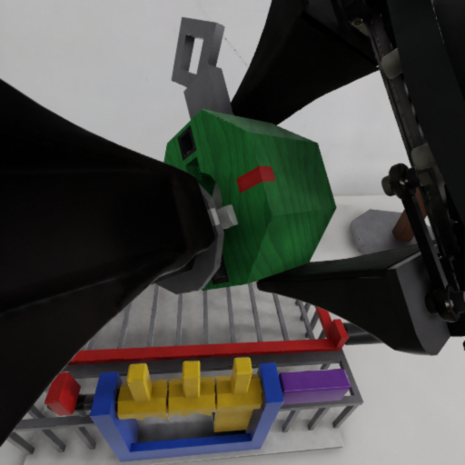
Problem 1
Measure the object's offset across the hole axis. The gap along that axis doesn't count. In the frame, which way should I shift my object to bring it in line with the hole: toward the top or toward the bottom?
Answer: top

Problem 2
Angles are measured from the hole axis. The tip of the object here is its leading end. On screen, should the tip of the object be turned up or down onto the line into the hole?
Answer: down

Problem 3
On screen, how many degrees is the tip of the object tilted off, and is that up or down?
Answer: 2°, up

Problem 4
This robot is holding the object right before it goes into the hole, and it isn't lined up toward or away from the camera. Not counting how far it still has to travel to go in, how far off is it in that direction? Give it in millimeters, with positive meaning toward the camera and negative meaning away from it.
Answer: +4.1 mm

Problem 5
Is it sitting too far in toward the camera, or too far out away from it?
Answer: Too far in toward the camera

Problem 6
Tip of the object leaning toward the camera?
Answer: No

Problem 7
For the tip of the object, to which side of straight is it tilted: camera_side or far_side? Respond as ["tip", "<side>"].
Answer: ["tip", "far_side"]
